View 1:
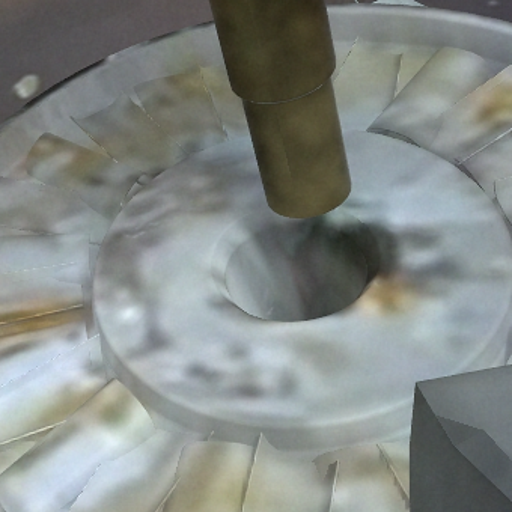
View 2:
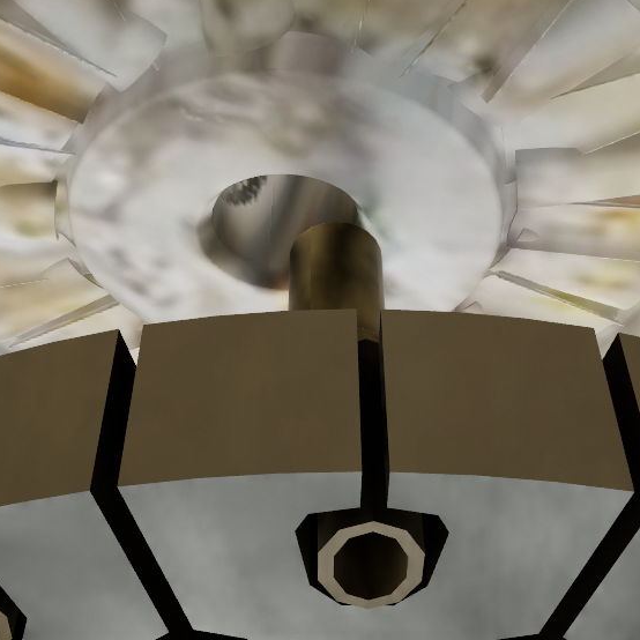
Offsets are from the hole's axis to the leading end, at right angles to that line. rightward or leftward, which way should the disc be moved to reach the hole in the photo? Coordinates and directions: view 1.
leftward
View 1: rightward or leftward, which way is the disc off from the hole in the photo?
rightward
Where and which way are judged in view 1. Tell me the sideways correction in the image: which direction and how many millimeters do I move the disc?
Left, 3.3 mm
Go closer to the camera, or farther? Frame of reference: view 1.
Closer.
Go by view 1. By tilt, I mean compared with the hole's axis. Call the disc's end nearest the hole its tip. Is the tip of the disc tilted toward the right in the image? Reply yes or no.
yes
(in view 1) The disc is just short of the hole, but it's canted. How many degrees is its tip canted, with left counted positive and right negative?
-6°
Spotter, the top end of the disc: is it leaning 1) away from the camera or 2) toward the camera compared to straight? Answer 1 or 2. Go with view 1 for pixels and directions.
1
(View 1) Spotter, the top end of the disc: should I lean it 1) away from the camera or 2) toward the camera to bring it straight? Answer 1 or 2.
2
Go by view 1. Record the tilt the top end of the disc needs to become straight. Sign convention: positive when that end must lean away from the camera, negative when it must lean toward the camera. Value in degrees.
-7°
